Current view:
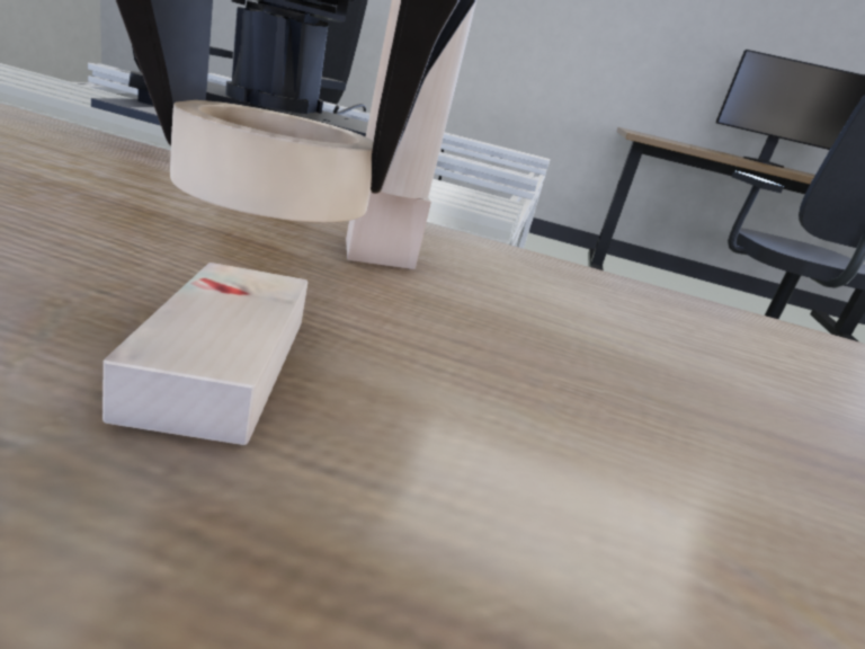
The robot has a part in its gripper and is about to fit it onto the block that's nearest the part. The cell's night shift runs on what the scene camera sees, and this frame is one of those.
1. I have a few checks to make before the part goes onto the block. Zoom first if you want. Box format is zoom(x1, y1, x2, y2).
zoom(80, 120, 470, 510)
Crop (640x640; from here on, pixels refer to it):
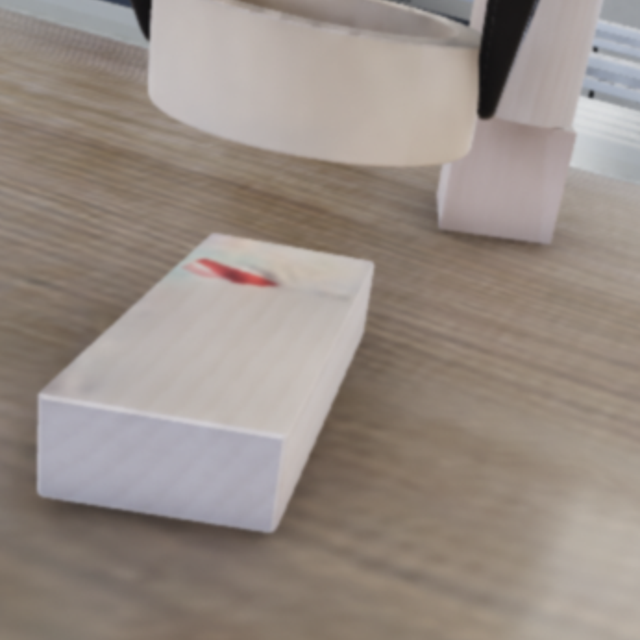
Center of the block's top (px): (241, 312)
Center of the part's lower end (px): (317, 119)
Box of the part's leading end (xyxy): [148, 77, 470, 168]
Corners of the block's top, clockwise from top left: (32, 392), (209, 228), (377, 260), (288, 436)
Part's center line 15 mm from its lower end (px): (331, 4)
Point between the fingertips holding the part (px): (336, 83)
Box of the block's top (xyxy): [32, 228, 377, 436]
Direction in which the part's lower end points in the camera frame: [-0.23, 0.89, 0.39]
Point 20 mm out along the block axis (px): (251, 182)
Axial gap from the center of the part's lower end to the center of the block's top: 30.7 mm
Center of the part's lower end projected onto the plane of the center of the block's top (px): (297, 322)
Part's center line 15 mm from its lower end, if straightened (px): (329, 4)
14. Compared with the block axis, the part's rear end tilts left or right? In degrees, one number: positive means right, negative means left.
1
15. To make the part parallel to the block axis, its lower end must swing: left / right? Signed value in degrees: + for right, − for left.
1
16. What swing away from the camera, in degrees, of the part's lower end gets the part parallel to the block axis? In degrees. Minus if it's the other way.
1
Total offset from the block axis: 8.0 mm
